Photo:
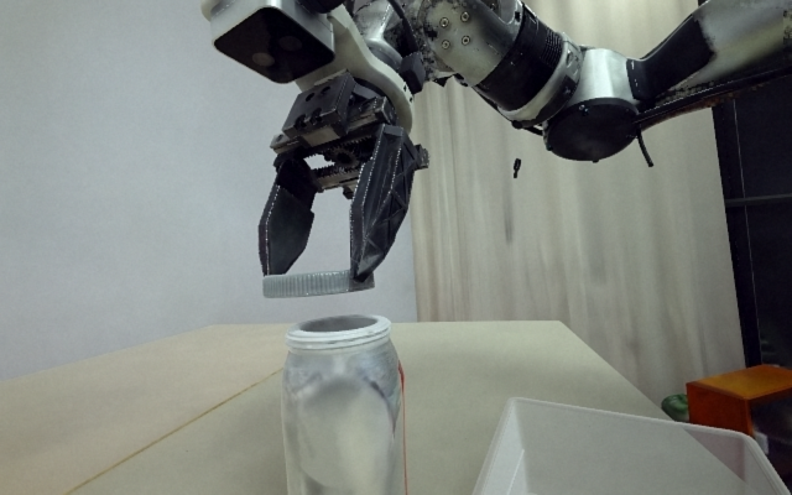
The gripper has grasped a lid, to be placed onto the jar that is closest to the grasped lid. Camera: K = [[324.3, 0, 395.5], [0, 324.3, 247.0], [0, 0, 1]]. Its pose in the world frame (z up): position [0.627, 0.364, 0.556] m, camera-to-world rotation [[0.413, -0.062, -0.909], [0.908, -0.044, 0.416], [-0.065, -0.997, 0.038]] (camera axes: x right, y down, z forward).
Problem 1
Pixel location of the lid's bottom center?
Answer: (321, 292)
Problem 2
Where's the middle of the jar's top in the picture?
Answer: (339, 322)
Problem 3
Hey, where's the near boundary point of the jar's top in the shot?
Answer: (341, 333)
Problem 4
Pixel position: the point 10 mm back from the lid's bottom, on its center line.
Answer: (319, 270)
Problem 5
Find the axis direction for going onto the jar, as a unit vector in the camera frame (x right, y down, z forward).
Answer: [0.07, 1.00, -0.04]
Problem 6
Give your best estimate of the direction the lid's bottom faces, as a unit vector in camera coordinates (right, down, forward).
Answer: [0.08, 1.00, -0.06]
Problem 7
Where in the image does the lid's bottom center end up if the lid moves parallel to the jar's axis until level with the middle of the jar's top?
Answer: (322, 320)
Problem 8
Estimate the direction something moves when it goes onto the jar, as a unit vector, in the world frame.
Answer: [0.00, 0.00, -1.00]
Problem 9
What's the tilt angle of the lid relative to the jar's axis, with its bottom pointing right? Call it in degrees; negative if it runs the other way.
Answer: 0
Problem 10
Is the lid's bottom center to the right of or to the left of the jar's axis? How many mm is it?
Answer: 7 mm left
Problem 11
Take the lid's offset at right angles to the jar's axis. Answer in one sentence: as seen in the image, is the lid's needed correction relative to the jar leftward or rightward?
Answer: Its needed correction is rightward.
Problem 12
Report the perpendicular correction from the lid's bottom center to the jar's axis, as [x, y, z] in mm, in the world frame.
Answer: [12.4, 4.9, 0.0]
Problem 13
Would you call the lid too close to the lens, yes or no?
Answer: No
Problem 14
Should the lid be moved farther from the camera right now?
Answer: No
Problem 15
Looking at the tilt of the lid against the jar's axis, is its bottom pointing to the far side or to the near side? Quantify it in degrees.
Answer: 1 deg to the near side
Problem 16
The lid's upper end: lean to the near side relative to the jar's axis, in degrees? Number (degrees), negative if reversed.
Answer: -1
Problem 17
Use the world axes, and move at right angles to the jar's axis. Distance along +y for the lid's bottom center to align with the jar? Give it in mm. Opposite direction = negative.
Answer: 5
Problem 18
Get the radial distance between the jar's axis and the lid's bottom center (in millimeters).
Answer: 13
